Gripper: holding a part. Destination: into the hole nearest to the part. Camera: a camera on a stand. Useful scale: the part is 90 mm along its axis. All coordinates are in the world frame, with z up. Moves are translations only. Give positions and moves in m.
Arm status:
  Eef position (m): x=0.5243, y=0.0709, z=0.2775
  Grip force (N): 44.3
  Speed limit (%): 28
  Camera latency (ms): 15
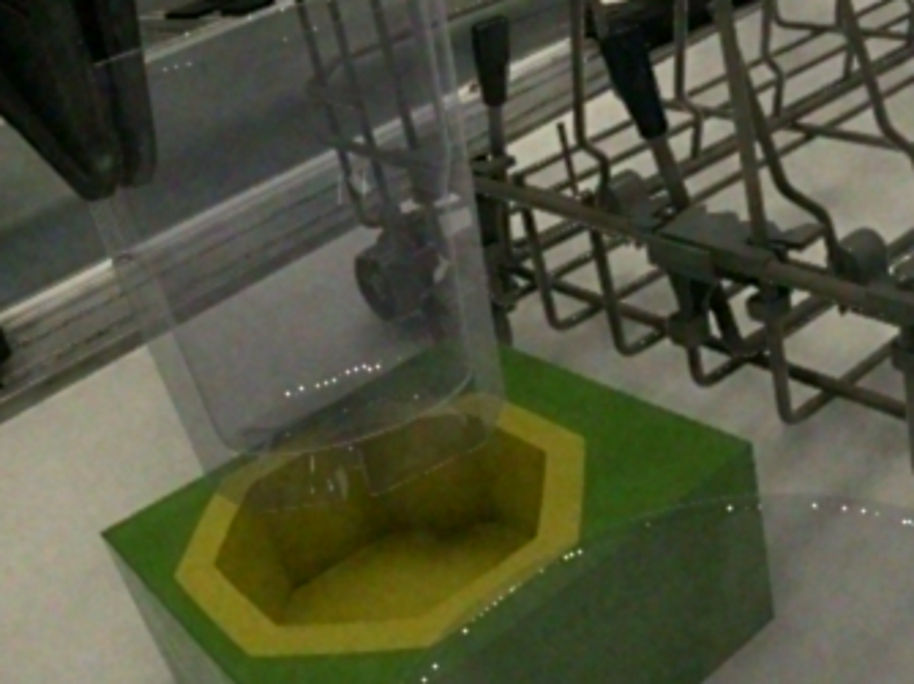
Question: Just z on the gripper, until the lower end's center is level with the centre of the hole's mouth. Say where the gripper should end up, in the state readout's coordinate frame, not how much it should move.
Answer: x=0.5243, y=0.0709, z=0.2684

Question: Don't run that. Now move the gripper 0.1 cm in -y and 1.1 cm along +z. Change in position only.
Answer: x=0.0000, y=-0.0010, z=0.0110
